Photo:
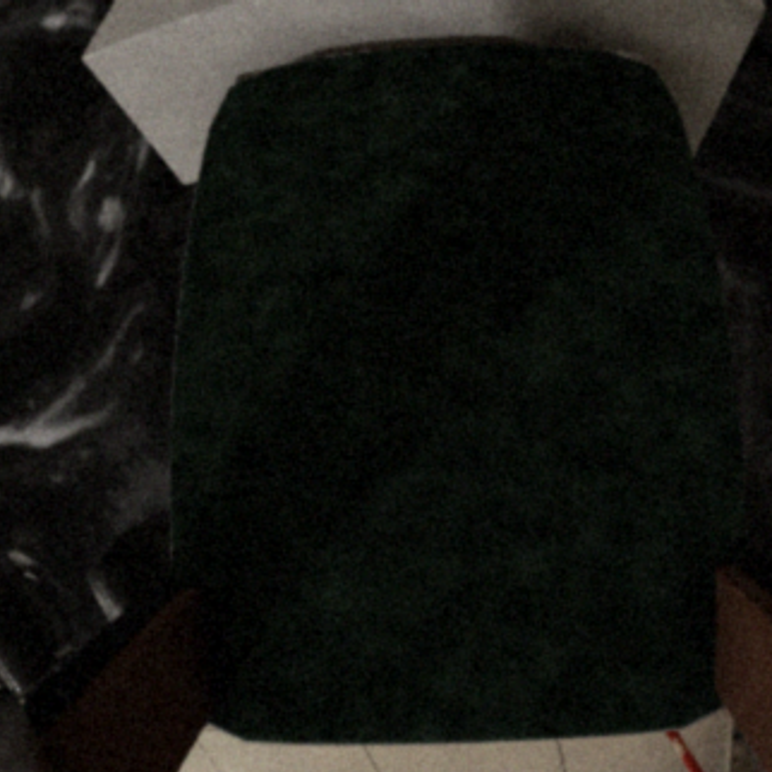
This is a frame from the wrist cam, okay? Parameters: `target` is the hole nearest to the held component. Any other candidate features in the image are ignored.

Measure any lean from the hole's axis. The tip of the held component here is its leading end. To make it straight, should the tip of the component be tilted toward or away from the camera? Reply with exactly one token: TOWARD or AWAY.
AWAY

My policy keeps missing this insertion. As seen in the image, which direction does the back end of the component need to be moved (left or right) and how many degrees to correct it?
Left, 2 degrees

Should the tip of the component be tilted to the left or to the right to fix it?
The tip should be tilted to the right.

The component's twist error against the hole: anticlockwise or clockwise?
The twist error is clockwise.

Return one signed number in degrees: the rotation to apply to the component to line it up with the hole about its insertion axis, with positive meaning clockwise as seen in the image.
-2

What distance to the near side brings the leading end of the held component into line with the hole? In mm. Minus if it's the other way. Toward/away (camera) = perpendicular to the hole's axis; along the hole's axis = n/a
-7.6

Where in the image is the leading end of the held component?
(442, 80)

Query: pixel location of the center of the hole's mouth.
(439, 86)

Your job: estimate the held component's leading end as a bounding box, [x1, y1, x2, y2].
[260, 40, 620, 131]

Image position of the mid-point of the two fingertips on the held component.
(459, 585)

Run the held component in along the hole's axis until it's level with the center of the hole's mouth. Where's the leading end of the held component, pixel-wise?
(442, 59)
